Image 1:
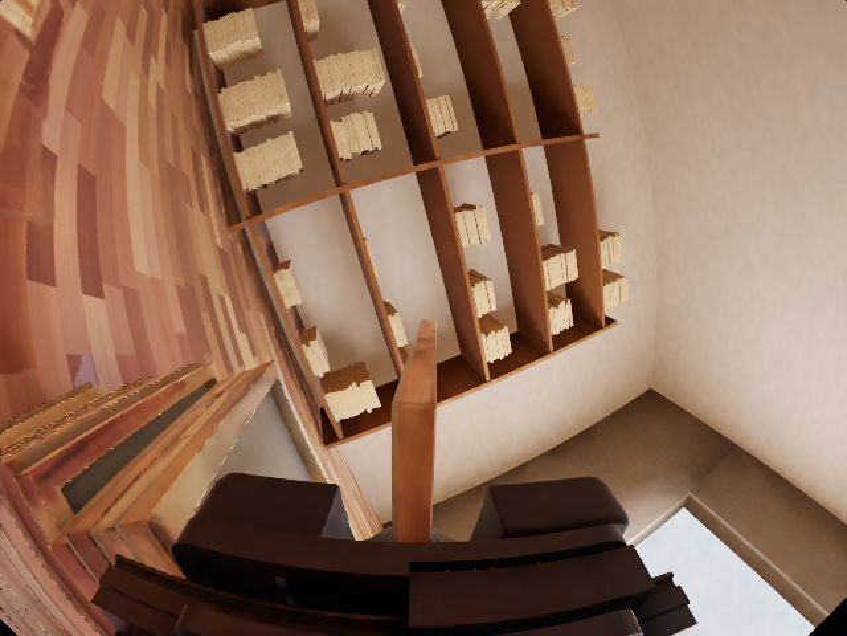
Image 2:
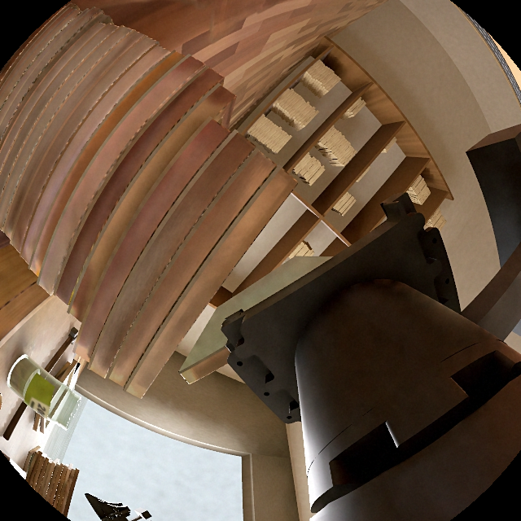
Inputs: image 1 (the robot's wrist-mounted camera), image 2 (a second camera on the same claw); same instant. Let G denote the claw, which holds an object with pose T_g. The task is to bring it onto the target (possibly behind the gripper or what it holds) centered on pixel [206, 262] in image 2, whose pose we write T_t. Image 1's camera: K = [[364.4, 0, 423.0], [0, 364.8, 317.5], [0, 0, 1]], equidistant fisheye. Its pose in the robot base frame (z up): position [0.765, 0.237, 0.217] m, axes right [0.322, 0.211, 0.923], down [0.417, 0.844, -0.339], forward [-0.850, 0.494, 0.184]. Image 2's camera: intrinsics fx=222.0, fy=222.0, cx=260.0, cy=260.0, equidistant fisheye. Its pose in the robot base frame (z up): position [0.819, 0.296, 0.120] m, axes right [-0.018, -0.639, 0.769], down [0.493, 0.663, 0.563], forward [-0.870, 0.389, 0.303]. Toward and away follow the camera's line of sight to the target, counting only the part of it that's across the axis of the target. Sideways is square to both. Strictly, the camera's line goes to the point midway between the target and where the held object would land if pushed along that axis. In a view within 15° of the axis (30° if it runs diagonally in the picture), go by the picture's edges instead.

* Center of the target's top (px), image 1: (302, 520)
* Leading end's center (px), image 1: (411, 461)
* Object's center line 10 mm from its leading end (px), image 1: (426, 462)
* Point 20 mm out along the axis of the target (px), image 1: (333, 510)
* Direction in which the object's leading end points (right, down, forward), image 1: [-1.00, -0.03, 0.03]
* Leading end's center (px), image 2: (258, 293)
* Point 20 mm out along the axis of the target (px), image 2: (222, 273)
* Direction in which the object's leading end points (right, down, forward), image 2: [-0.55, -0.83, -0.05]
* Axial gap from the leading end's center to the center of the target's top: 74.7 mm
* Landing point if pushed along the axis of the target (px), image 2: (206, 257)
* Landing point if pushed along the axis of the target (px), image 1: (306, 498)

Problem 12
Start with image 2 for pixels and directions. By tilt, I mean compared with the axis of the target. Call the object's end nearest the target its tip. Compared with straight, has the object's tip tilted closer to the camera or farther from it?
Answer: Farther from the camera.

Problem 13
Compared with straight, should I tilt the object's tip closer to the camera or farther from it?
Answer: Closer to the camera.

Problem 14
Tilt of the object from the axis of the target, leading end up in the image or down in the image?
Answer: Up

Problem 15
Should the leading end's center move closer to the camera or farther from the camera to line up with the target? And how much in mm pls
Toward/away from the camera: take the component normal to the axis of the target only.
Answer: Closer, 26.5 mm

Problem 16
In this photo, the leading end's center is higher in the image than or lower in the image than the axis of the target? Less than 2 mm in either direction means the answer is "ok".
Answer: Higher

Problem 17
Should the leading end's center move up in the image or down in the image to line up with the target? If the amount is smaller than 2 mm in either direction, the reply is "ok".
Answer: Down

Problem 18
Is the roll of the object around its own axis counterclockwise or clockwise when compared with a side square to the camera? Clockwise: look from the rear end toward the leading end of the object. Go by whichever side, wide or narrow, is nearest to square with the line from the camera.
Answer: Counterclockwise

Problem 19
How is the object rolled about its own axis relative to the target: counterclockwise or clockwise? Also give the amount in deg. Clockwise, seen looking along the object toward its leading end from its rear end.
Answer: Clockwise, 1°
